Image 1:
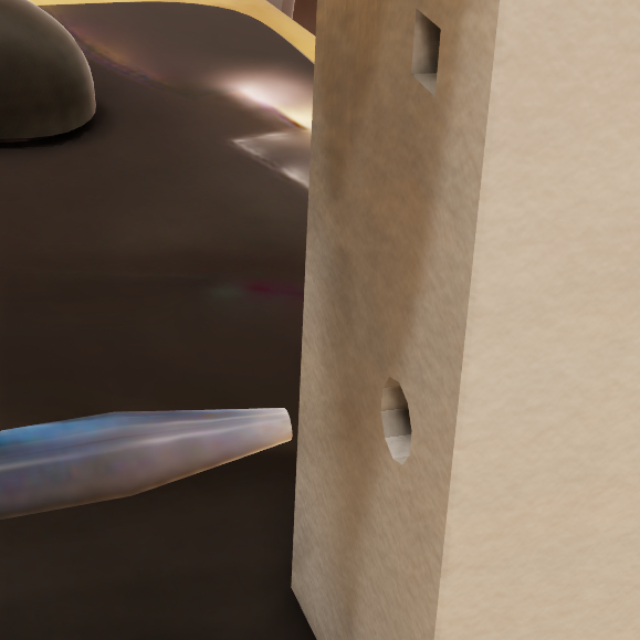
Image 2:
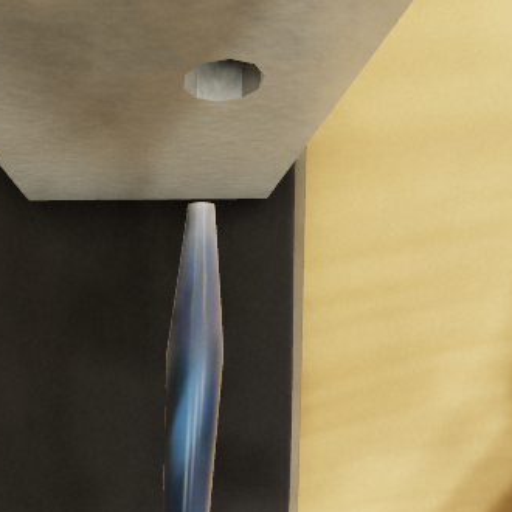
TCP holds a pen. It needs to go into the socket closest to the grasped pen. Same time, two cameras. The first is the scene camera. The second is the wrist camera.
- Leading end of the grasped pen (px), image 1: [287, 423]
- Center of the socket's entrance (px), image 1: [395, 420]
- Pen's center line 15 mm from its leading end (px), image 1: [162, 447]
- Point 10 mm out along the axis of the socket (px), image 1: [317, 430]
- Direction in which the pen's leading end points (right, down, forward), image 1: [0.92, -0.18, 0.36]
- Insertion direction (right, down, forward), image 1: [0.90, -0.11, 0.42]
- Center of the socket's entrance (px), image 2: [223, 81]
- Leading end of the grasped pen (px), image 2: [201, 204]
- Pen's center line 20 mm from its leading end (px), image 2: [196, 355]
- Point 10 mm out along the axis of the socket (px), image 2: [221, 178]
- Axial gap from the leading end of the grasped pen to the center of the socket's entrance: 12.8 mm
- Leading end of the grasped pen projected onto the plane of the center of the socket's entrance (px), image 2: [201, 83]
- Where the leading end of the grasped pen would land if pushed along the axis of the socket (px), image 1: [387, 411]
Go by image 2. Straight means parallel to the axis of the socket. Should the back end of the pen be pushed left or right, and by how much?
Right, 2°
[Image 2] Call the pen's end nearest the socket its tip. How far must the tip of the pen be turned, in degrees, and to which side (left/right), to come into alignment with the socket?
2 degrees, left
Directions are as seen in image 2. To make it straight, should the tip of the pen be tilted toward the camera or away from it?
The tip should be tilted 5° away from the camera.
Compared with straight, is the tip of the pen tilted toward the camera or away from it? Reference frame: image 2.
The tip is tilted 5° toward the camera.
